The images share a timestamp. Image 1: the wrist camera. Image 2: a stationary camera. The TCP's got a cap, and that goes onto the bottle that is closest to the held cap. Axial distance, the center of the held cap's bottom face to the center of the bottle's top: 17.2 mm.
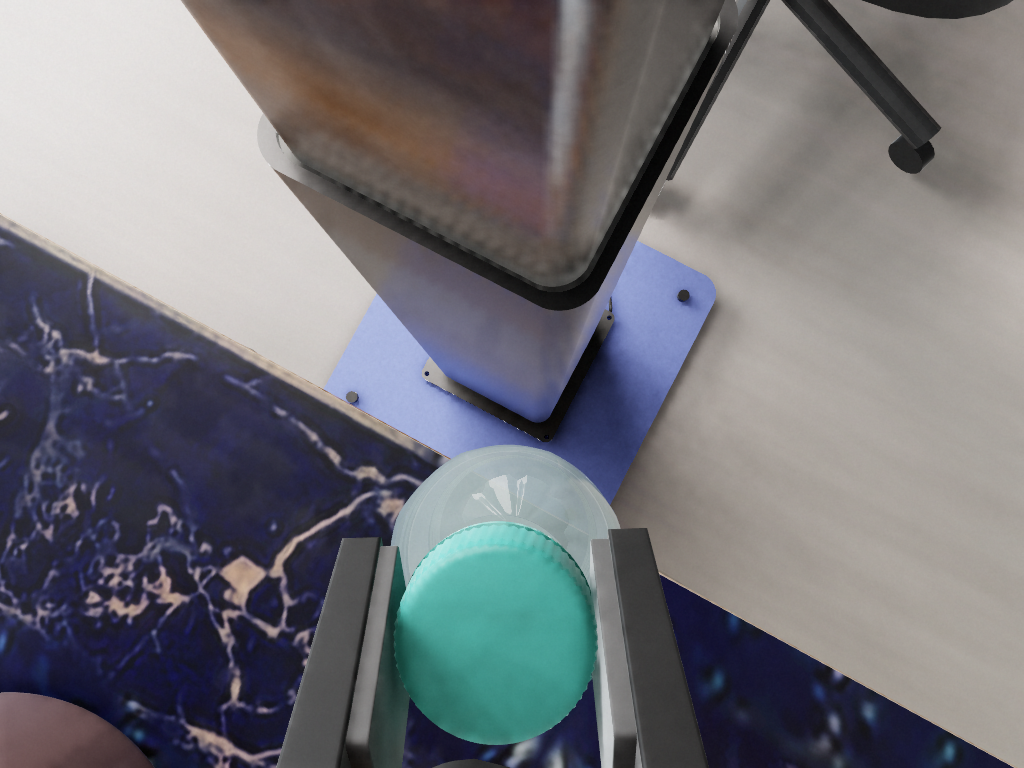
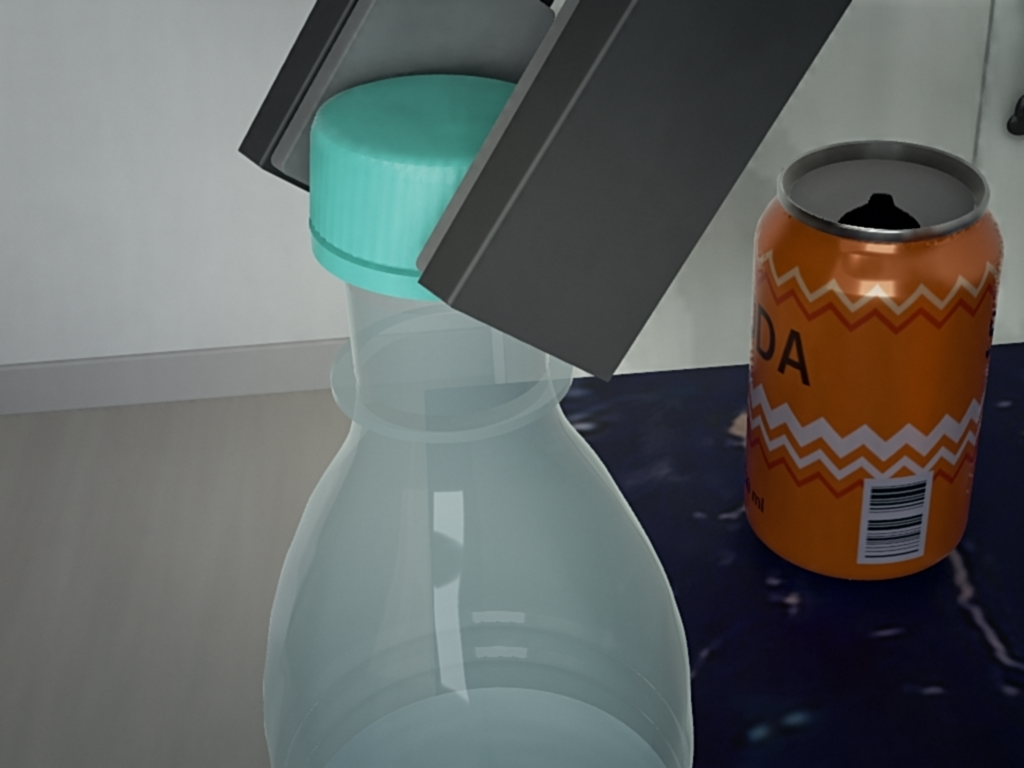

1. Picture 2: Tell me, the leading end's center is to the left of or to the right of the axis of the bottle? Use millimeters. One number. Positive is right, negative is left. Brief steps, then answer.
Leading end at (444, 241), bottle at (451, 360)
Gap along the axis ≈ 17.2 mm
Pushed straight on, it lands at (453, 357)
Its miss has a component of 2.3 px right
Scale that way ≈ 7.61 px/mm
Offset = 2.3 / 7.61 = 0.3 mm
So: 0.3

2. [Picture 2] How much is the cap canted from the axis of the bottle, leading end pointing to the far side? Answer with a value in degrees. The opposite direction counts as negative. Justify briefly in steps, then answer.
If it were straight, the cap would be seen about 63° from end-on
It's seen about 65° from end-on
Its back end leans 65 - 63 = 2° to the far side, so its leading end points to the near side
So: -2

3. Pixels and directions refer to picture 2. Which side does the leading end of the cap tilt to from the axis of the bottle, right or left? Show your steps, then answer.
Leading end at (444, 241)
10 mm back along its center line: (445, 167)
If it were straight, that would be at (438, 168)
The difference has a component of 6.9 px right
At about 8.17 px/mm, that's 6.9 / 8.17 = 0.8 mm
Its back end leans asin(0.8 / 10) = 5° that way, so its leading end points left
So: Left

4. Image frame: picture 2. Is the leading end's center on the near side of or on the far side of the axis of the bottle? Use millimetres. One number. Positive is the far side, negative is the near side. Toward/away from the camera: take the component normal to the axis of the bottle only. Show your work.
Leading end at (444, 241), bottle at (451, 360)
Gap along the axis ≈ 17.2 mm
Pushed straight on, it lands at (453, 357)
Its miss has a component of 3.1 px to the far side
Scale that way ≈ 4.0 px/mm
Offset = 3.1 / 4.0 = 0.8 mm
So: 0.8
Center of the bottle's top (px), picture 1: (499, 596)
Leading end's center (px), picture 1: (498, 615)
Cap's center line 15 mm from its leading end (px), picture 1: (495, 641)
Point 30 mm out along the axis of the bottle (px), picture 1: (492, 625)
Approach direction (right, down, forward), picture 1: [0.02, 0.11, 0.99]
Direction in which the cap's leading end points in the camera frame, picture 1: [0.02, 0.02, 1.00]
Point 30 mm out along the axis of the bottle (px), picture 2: (434, 150)
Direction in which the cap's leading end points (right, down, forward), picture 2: [-0.03, 0.87, 0.50]
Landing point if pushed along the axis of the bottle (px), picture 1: (502, 600)
